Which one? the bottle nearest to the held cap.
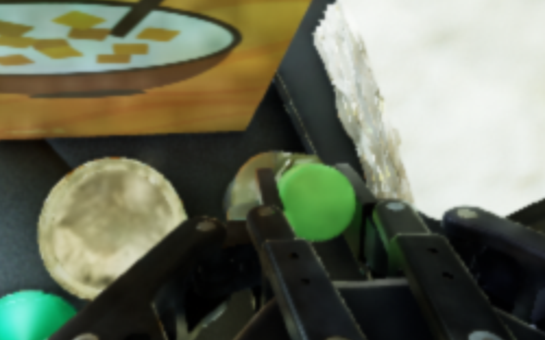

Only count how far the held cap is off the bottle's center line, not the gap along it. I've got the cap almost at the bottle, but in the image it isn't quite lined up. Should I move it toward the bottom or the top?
top

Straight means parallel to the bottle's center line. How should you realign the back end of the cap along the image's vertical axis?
Tilt it up

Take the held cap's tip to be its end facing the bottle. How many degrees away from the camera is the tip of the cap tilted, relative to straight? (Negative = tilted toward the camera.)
7°

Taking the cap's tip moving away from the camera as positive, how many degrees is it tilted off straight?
7°

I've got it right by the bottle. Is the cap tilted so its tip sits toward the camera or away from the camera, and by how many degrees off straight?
Tip away from the camera, 7°

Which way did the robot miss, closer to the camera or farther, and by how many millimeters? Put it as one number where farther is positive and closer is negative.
-3 mm
